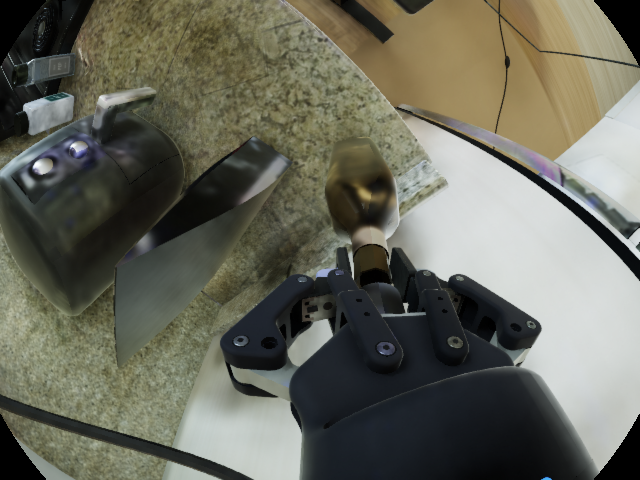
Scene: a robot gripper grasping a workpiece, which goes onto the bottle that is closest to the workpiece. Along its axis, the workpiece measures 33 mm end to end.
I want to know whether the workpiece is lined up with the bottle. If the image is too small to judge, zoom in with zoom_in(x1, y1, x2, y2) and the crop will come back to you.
zoom_in(340, 230, 440, 330)
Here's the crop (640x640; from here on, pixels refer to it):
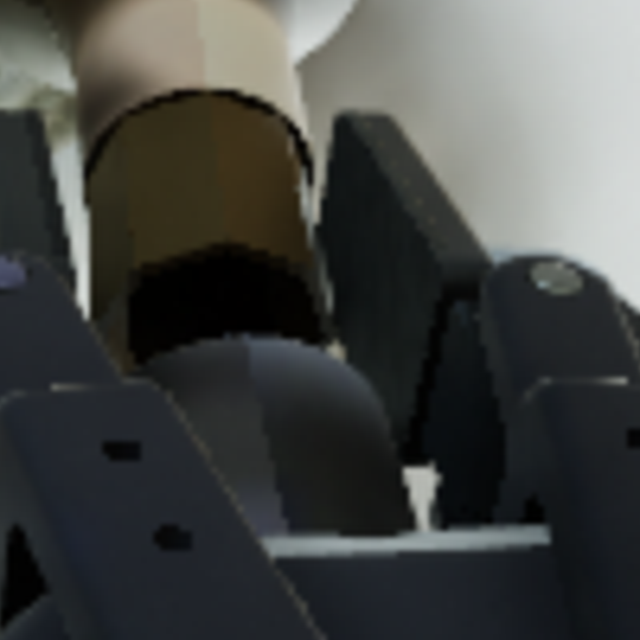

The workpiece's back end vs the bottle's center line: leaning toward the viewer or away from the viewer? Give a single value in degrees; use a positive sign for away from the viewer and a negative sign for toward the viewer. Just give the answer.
-1

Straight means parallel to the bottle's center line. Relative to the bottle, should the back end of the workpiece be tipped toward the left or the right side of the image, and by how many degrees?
Toward the left side, 4 degrees
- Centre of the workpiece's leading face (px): [224, 449]
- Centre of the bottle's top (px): [216, 336]
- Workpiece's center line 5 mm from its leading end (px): [231, 488]
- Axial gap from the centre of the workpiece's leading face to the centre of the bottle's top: 17.0 mm
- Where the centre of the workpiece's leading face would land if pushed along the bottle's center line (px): [210, 326]
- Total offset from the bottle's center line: 1.7 mm
